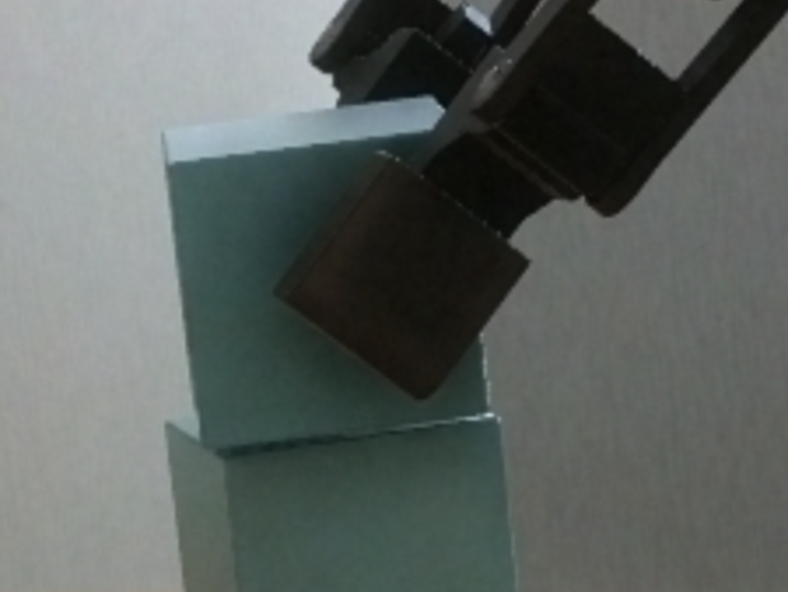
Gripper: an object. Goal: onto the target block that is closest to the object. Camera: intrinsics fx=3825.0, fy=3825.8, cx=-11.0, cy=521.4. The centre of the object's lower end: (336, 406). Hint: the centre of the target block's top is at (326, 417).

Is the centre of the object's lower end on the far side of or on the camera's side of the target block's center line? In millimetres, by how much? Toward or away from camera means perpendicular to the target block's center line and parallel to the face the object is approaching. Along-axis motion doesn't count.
Unclear from this view: somewhere between 12 mm to the camera's side and 2 mm to the camera's side. A closer look or another angle would help.
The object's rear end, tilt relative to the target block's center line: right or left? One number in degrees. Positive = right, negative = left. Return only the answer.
0.1
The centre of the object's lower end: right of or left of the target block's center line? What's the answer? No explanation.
Right
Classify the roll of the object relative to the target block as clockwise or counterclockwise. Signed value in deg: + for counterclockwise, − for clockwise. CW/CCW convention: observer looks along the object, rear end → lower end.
-11.1
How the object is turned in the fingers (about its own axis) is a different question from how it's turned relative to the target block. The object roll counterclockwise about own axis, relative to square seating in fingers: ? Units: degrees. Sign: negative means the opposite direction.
-10.0
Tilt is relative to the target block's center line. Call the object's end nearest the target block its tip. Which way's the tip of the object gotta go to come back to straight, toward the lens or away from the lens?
Toward
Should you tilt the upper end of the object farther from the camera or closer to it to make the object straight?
farther
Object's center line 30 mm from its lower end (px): (305, 128)
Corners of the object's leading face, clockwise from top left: (192, 397), (461, 364), (491, 416), (201, 451)
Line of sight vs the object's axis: 78.9 degrees
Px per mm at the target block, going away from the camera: 1.5
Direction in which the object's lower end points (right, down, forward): [0.13, 0.97, 0.21]
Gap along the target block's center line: 2 mm
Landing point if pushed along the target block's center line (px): (337, 422)
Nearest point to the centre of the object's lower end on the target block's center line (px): (324, 401)
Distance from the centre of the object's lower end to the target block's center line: 4 mm
